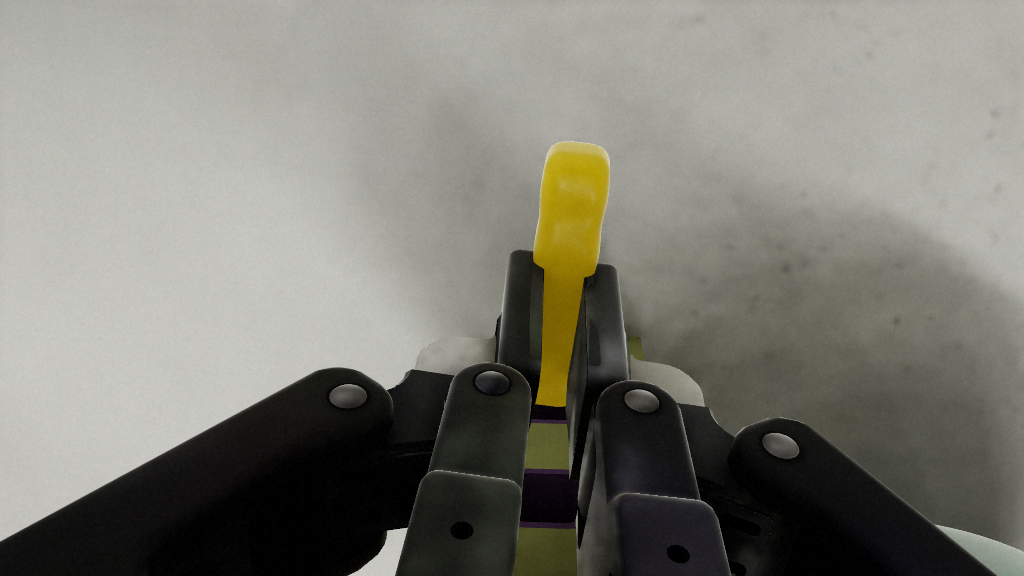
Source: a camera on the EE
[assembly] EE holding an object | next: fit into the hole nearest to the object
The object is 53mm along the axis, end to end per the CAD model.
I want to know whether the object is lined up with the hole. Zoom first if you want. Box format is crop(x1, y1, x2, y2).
crop(300, 100, 770, 570)
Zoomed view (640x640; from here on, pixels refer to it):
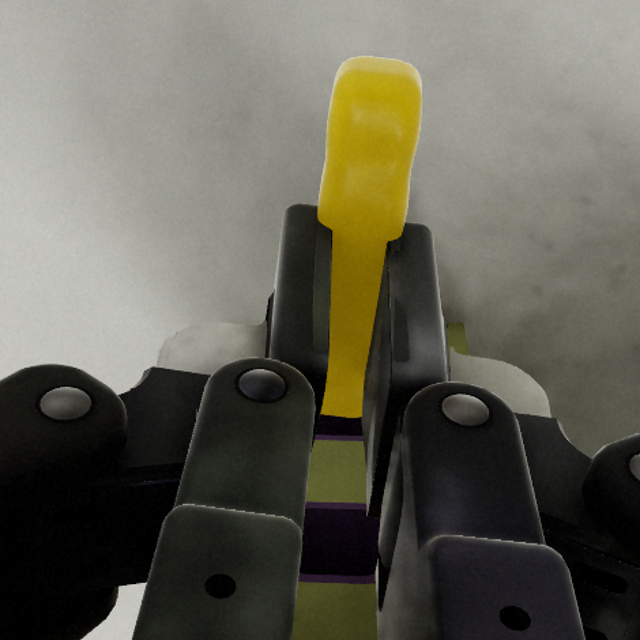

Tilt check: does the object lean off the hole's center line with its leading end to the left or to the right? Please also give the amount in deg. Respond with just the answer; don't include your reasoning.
Left, 6.2 degrees

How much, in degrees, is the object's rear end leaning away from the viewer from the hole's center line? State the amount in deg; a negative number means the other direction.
-9.4

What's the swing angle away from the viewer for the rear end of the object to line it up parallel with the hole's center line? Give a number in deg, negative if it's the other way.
9.4

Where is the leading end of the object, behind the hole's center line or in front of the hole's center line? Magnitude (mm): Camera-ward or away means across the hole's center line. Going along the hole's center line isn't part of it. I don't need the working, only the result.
Behind, 3.4 mm

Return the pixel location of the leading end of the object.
[335, 401]

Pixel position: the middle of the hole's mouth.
[334, 540]

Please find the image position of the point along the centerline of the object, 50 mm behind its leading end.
[377, 86]

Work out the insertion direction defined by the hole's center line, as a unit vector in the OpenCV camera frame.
[0.02, 0.94, 0.35]

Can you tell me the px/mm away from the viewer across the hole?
3.8

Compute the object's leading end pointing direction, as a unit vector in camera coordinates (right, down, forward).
[-0.08, 0.86, 0.50]

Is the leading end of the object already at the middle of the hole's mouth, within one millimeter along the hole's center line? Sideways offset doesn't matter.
No

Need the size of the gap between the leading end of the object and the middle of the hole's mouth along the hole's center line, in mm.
22.1 mm

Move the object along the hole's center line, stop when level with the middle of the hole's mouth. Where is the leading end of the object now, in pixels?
[336, 527]

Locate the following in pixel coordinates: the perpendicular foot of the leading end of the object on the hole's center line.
[334, 412]

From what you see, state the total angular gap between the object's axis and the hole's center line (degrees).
11.2 degrees
